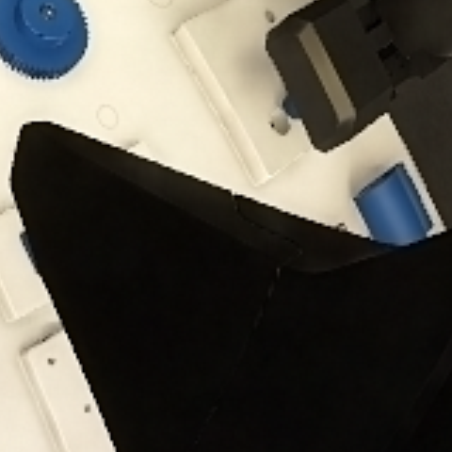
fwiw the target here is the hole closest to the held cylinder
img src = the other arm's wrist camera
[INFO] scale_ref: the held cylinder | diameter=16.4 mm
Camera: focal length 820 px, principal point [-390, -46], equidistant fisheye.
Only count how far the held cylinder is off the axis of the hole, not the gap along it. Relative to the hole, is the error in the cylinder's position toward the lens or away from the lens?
Away from the lens
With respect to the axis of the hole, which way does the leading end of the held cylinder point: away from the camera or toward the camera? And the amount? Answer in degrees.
Unclear from this view: probably between 10° toward and 23° away. I'd look again from closer, or from another side.
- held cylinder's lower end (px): [292, 108]
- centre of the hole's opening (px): [280, 121]
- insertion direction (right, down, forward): [0.02, 0.56, 0.83]
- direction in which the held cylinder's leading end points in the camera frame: [0.10, 0.65, 0.76]
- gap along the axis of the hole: 4.7 mm
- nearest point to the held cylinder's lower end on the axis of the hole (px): [284, 118]
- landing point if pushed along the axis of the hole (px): [288, 111]
